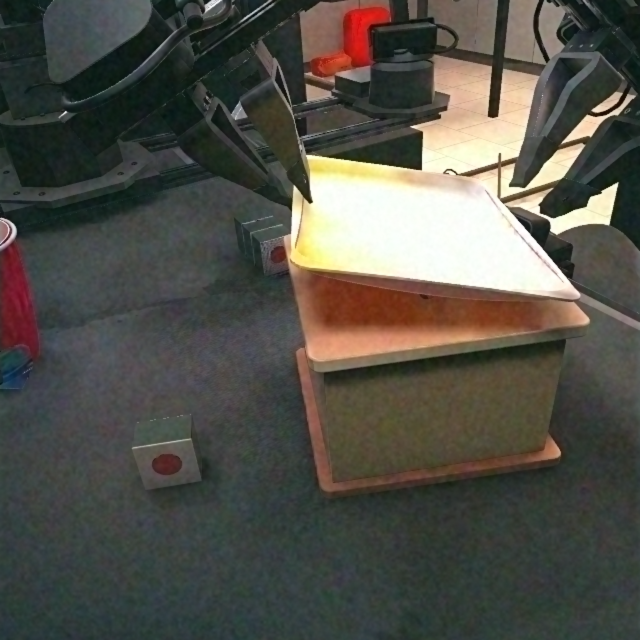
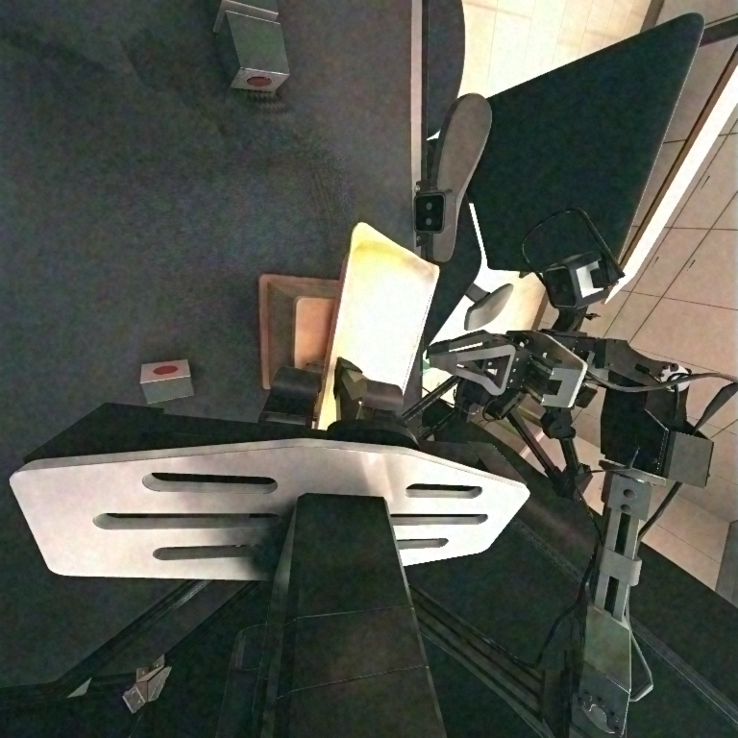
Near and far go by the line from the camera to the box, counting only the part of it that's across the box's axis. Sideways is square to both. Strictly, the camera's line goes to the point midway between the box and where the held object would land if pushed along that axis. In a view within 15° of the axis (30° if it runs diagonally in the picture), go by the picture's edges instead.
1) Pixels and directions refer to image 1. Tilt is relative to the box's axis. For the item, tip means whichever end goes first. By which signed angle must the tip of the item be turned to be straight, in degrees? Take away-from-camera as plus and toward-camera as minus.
+7°

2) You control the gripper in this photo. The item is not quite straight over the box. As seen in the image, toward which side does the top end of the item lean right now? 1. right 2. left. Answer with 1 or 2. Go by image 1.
1

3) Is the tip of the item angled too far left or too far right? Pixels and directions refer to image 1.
Too far left

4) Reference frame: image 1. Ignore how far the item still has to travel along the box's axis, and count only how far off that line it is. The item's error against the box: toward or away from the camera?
Away

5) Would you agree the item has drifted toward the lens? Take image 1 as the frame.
No

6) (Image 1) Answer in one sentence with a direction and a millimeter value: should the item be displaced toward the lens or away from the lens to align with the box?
It should be displaced 19 mm toward the lens.

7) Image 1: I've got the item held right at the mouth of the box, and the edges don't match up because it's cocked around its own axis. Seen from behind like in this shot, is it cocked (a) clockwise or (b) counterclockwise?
a

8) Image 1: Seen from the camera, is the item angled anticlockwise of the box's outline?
No

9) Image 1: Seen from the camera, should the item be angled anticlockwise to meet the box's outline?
Yes

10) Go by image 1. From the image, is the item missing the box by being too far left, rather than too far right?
Yes

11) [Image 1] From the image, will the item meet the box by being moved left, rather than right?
No

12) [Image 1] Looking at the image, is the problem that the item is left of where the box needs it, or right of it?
It's left of it.
